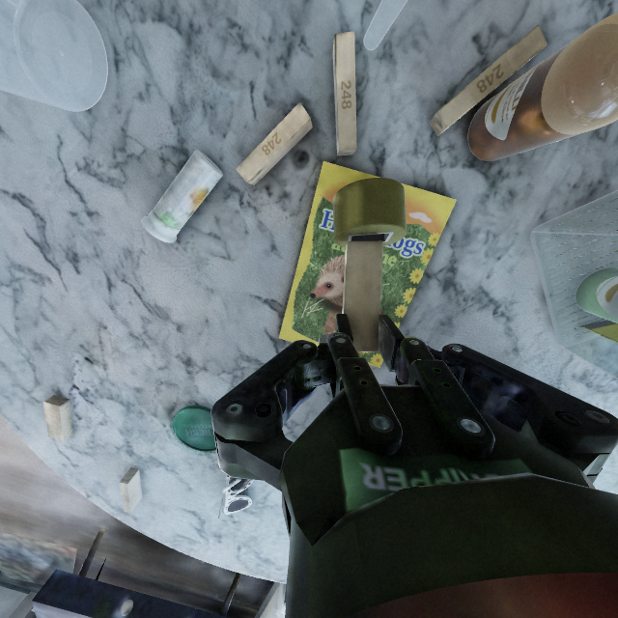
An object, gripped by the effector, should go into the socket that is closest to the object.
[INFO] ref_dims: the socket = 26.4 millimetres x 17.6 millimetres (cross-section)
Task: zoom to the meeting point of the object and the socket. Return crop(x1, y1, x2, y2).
crop(270, 190, 460, 380)
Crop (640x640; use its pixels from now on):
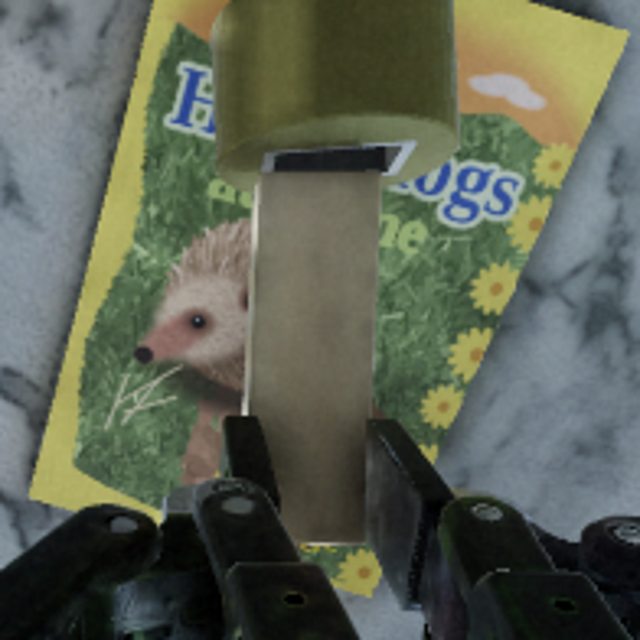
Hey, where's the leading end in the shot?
(314, 182)
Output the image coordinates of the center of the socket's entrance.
(333, 163)
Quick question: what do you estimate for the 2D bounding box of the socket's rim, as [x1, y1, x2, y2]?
[270, 144, 404, 179]
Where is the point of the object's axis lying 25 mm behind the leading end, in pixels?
(313, 297)
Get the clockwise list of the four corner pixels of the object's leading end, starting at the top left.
(259, 169), (383, 169), (365, 194), (253, 193)
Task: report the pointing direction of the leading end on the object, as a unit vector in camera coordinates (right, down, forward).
[0.03, -1.00, 0.05]
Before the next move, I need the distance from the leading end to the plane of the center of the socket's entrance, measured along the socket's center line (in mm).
6.0
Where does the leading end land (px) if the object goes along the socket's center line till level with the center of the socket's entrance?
(313, 154)
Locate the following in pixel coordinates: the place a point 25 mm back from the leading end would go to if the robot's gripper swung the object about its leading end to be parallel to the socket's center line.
(319, 297)
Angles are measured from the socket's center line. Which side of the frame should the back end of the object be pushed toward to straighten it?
Right
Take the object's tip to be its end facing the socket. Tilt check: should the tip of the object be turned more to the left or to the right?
left
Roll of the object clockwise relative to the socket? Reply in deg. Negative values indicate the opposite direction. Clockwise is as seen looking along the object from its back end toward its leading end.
3
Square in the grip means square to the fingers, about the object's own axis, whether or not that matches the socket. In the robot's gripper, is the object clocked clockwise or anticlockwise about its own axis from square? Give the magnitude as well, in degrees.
3 deg anticlockwise
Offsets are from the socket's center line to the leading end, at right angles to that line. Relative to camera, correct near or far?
Far
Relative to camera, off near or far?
Near
